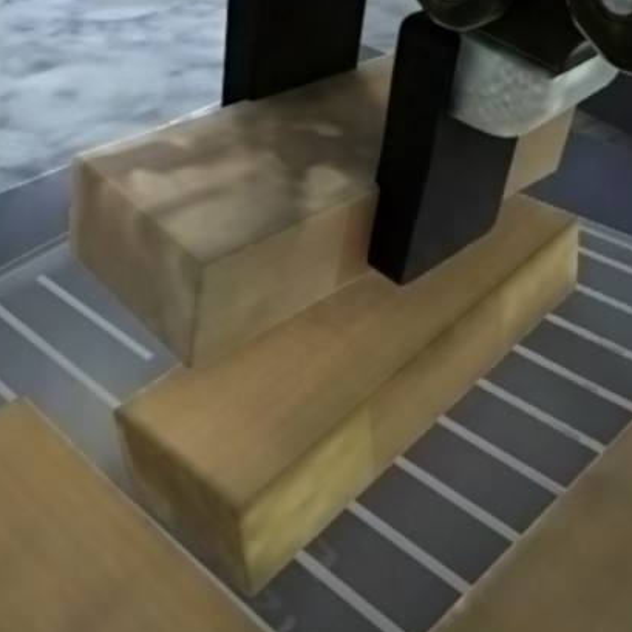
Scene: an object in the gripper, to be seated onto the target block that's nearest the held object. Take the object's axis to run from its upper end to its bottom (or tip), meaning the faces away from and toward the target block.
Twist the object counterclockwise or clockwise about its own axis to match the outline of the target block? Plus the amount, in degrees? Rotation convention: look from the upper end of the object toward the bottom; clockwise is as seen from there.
counterclockwise, 1 degree

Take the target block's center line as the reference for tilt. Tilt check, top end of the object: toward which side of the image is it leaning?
Right

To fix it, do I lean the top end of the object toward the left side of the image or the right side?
Left side

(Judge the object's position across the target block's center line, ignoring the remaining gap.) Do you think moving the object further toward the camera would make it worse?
No

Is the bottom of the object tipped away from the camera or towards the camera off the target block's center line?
away

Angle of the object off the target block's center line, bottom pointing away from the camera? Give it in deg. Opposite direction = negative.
2
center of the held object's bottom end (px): (344, 206)
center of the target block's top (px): (372, 301)
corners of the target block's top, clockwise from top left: (106, 409), (456, 166), (583, 215), (236, 518)
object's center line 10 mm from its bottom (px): (356, 148)
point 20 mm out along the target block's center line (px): (363, 185)
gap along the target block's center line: 14.6 mm
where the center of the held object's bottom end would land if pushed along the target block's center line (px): (351, 288)
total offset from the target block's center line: 4.4 mm
